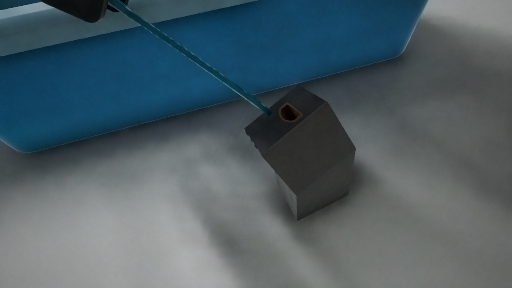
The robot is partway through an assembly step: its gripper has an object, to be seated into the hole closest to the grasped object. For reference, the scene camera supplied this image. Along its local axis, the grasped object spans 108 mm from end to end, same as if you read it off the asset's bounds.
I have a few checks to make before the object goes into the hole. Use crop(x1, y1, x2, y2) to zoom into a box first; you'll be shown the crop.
crop(170, 0, 330, 160)
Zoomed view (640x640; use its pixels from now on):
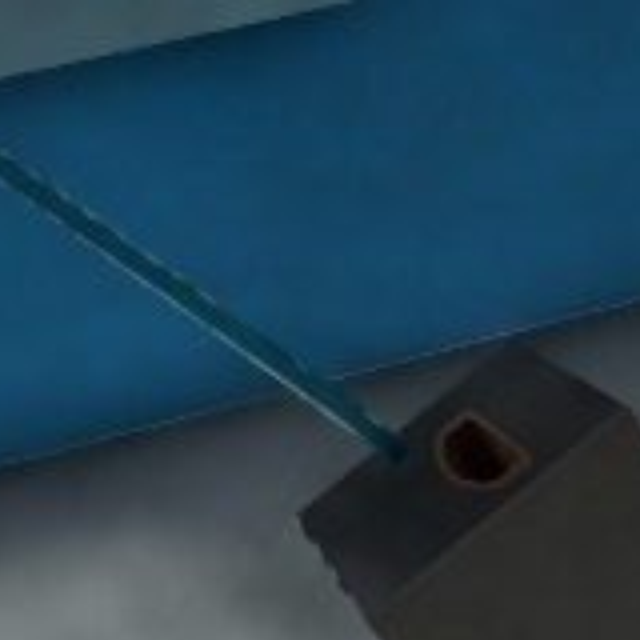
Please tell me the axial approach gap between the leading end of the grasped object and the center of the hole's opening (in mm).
3 mm
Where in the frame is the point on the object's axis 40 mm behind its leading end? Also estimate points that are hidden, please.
[111, 263]
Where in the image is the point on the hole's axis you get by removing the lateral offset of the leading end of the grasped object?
[461, 438]
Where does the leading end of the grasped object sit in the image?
[402, 454]
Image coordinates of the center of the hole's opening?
[473, 454]
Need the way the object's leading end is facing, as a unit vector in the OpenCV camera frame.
[0.81, 0.49, 0.33]
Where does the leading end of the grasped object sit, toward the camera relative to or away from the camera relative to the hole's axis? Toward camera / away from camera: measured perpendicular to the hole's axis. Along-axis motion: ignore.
Away
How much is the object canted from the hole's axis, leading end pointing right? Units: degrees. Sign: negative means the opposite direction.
18.6
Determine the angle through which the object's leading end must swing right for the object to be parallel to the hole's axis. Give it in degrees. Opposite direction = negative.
-18.6
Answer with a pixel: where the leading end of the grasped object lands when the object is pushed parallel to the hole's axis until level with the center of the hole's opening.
[414, 469]
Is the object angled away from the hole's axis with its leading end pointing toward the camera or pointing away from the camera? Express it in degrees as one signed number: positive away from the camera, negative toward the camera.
-7.7
